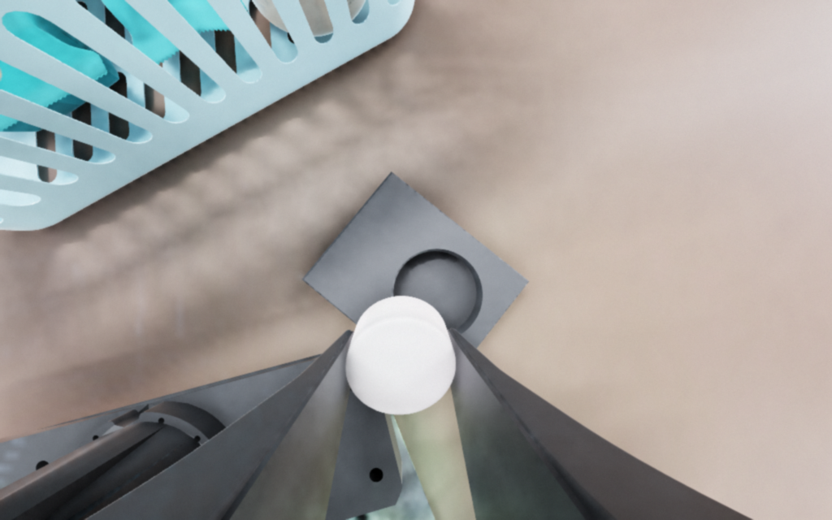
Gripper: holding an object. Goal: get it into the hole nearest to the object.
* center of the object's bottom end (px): (401, 339)
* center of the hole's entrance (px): (436, 294)
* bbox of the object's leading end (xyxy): [354, 295, 447, 379]
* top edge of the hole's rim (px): (436, 248)
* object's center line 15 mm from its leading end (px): (401, 361)
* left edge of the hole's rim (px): (391, 294)
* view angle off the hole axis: 7 degrees
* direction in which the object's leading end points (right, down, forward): [-0.06, -0.22, 0.97]
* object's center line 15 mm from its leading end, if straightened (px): (398, 350)
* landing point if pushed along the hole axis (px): (402, 334)
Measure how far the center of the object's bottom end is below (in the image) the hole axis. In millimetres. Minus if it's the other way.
18.2
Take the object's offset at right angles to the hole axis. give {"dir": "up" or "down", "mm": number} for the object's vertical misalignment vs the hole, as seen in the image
{"dir": "down", "mm": 18.2}
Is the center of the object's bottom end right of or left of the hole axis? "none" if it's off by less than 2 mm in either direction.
left
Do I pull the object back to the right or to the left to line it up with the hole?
right
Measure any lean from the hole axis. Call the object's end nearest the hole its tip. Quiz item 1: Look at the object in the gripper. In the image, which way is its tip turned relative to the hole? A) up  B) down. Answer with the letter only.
A
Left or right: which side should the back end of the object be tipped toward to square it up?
Left
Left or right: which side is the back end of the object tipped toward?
Right
